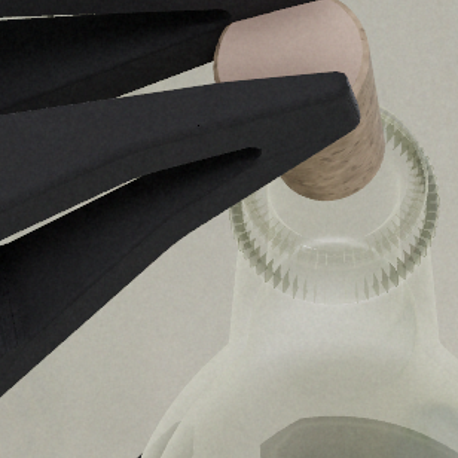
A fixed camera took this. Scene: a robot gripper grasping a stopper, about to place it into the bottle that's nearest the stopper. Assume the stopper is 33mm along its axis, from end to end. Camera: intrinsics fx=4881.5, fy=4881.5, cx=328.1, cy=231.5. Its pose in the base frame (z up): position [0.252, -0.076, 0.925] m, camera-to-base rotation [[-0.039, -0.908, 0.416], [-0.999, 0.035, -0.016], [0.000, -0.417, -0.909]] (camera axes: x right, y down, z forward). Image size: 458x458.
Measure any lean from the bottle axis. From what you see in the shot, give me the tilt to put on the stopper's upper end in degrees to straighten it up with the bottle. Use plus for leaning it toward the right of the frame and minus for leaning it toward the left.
10°
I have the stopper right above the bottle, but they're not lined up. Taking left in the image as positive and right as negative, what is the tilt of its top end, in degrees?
10°
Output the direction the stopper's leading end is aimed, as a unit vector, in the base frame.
[0.02, -0.18, -0.98]
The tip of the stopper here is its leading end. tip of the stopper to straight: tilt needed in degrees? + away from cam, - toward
-2°
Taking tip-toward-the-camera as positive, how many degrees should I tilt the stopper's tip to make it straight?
2 degrees
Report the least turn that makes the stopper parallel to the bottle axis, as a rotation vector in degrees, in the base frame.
[10, 1, 0]
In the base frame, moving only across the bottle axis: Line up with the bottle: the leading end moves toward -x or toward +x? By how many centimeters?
0.2 cm -x
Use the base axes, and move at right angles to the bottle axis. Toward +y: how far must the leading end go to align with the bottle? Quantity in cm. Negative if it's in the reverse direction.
0.0
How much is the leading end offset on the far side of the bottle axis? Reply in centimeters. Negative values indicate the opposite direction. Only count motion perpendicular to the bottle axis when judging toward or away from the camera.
0.2
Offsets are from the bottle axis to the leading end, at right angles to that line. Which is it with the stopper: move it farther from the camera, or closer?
Move it closer to the camera, 2 mm.
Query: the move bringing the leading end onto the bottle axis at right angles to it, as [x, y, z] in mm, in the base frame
[-1.6, -0.4, 0.0]
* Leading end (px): [330, 151]
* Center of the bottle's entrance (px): [333, 174]
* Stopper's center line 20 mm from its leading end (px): [306, 96]
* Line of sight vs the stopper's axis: 26°
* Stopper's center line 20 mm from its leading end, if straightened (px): [330, 92]
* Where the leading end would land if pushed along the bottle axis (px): [330, 164]
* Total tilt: 10°
